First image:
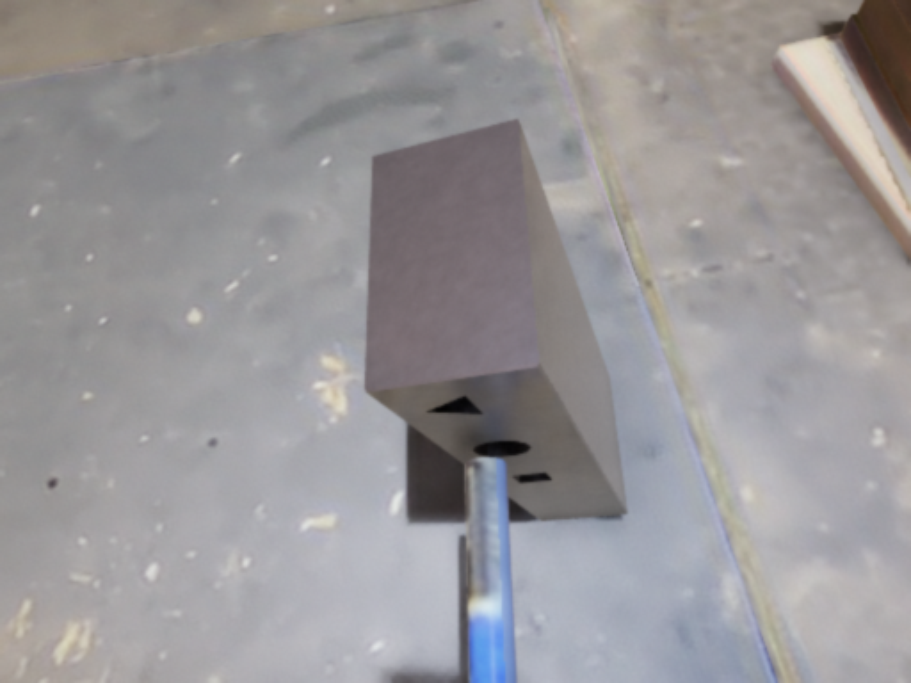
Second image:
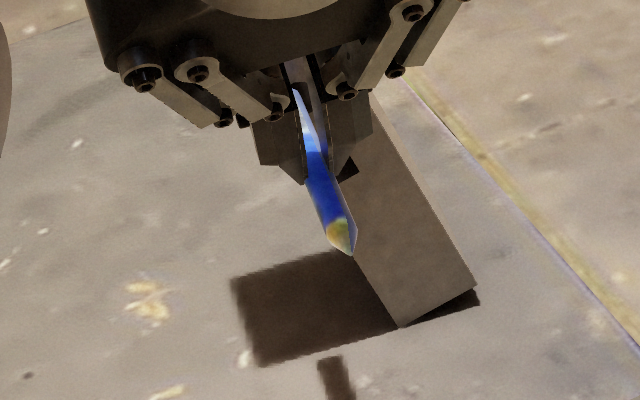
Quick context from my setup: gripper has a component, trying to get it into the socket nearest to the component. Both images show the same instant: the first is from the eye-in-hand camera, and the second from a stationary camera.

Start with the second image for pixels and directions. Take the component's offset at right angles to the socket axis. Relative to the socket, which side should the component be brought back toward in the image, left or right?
Right
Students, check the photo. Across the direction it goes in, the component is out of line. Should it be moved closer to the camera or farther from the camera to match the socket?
Farther
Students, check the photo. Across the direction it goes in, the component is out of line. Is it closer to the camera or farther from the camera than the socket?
Closer
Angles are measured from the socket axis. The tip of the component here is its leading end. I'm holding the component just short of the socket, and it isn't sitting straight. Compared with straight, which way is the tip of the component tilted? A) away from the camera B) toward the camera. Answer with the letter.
A
